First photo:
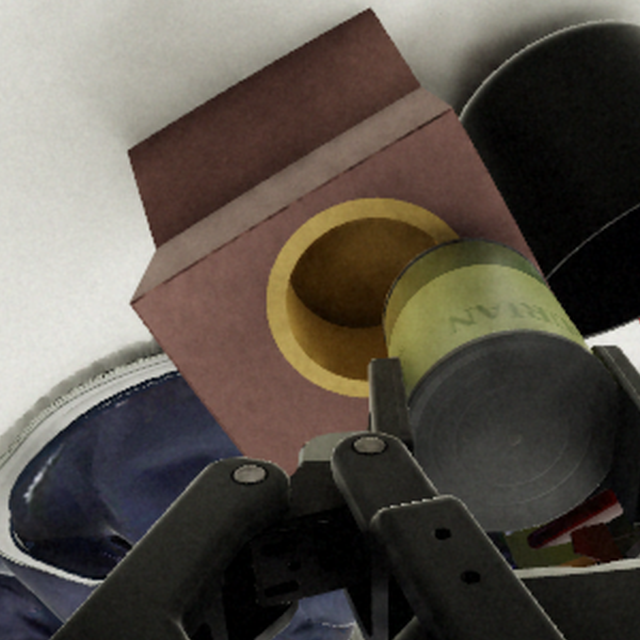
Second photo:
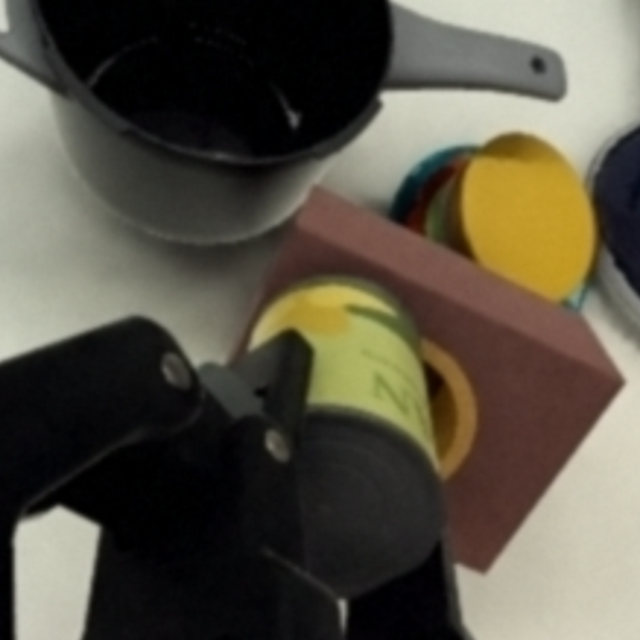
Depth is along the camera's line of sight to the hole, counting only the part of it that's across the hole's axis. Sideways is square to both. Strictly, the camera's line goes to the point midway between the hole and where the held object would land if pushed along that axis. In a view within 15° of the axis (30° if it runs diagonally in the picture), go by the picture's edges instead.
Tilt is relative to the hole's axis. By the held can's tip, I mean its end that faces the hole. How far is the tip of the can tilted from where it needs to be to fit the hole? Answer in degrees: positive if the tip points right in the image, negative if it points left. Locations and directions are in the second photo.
-2°

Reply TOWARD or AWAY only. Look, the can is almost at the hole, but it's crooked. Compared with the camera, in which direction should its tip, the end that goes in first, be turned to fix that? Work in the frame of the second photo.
AWAY

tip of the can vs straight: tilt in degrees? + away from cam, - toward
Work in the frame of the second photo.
-3°

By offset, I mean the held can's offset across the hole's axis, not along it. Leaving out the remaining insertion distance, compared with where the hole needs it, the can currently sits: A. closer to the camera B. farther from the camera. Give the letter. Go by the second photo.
A

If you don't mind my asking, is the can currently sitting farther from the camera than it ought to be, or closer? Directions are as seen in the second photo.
closer

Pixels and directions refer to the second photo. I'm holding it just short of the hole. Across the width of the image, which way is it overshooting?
To the left.
